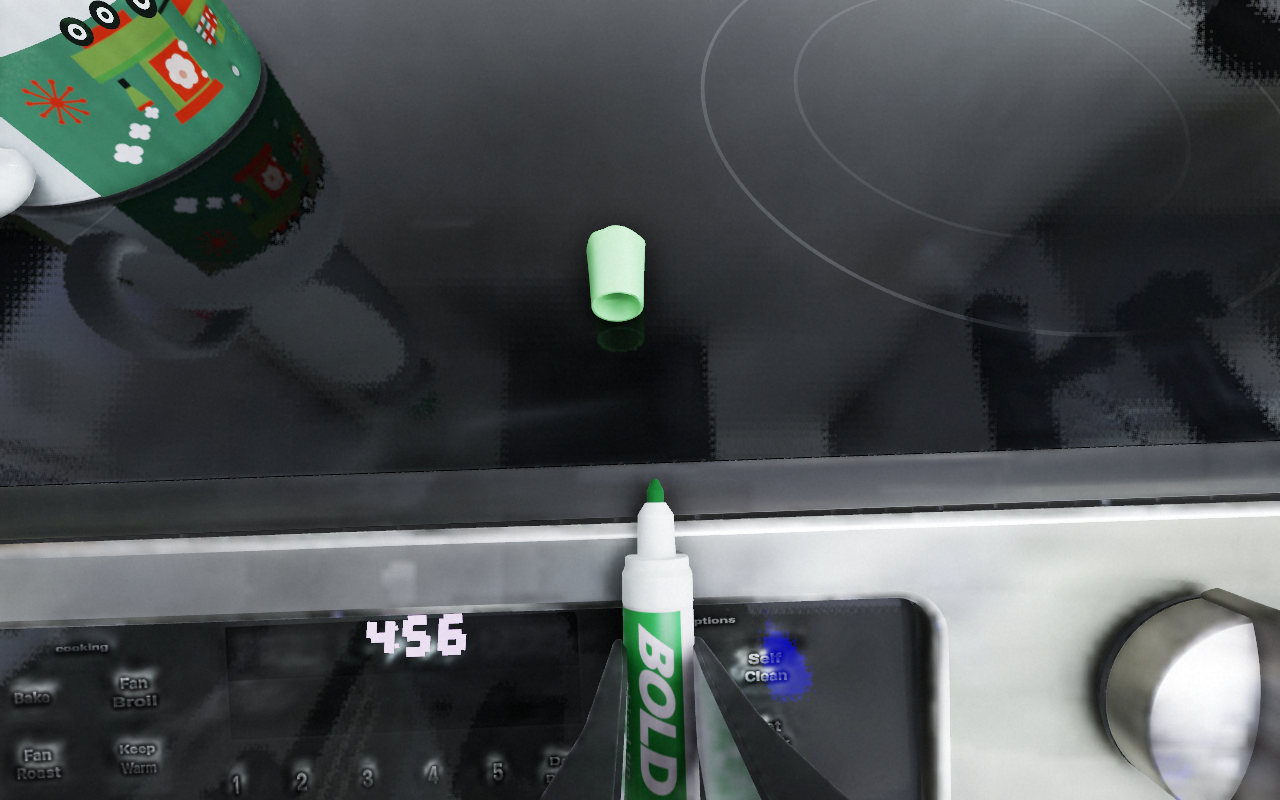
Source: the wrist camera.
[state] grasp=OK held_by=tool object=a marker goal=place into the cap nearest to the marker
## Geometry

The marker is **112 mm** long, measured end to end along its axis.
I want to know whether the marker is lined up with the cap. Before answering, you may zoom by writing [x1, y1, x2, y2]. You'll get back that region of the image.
[420, 200, 840, 620]
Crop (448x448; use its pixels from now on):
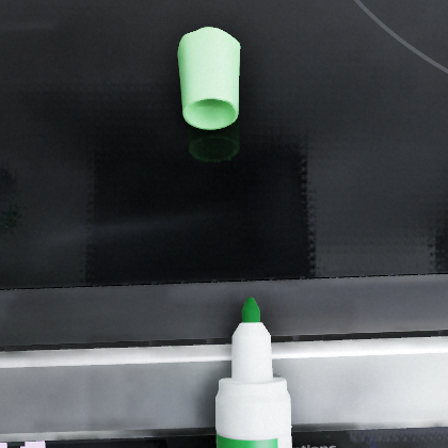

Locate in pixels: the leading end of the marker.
[250, 297]

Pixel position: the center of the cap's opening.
[210, 114]

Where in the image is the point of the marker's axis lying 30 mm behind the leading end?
[253, 429]

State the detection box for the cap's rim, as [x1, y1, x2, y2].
[185, 99, 235, 128]

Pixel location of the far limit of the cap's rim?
[212, 128]

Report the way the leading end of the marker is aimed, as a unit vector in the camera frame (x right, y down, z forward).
[-0.02, -0.98, 0.20]

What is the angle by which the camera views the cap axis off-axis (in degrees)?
55°

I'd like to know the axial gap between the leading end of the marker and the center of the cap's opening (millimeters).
52.7 mm

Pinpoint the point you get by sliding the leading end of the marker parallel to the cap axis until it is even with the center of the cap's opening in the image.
[239, 116]

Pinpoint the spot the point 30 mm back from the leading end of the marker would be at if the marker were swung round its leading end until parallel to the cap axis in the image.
[258, 432]

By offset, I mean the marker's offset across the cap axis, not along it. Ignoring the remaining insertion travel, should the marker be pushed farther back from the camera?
No.

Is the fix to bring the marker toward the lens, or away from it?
Toward the lens, 1.6 mm.

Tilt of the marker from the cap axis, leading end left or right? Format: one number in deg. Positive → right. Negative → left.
2

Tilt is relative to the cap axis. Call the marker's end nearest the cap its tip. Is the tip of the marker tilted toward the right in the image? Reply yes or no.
yes

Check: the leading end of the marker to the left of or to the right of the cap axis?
right

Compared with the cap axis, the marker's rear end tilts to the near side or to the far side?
far side
